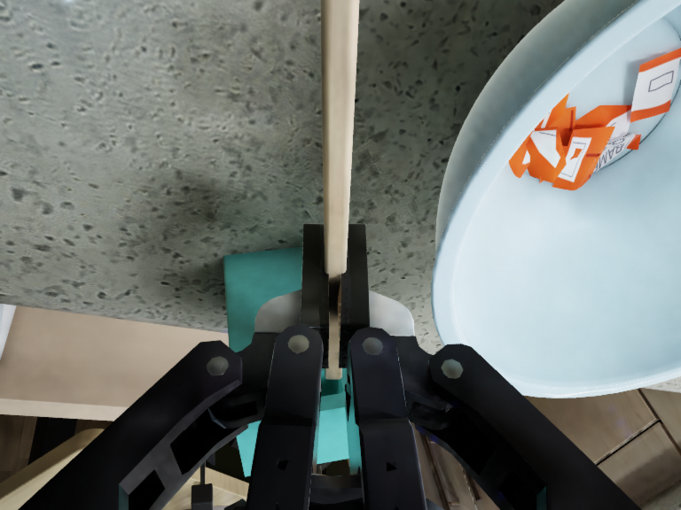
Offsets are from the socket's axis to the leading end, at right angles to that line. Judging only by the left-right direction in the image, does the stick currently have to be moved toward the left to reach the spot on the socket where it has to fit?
Yes
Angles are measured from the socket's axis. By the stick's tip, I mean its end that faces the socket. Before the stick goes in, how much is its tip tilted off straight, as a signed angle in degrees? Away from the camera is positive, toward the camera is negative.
+7°
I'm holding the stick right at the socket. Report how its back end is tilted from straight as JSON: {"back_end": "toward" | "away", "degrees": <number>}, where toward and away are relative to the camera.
{"back_end": "toward", "degrees": 7}
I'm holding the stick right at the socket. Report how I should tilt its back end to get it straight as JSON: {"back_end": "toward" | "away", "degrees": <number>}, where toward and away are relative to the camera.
{"back_end": "away", "degrees": 7}
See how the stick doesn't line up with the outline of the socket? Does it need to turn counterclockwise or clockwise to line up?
counterclockwise
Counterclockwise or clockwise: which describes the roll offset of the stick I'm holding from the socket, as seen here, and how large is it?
Clockwise, 10°.
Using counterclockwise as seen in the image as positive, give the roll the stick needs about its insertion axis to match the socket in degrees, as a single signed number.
10
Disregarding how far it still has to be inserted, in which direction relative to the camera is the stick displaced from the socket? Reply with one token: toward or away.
away
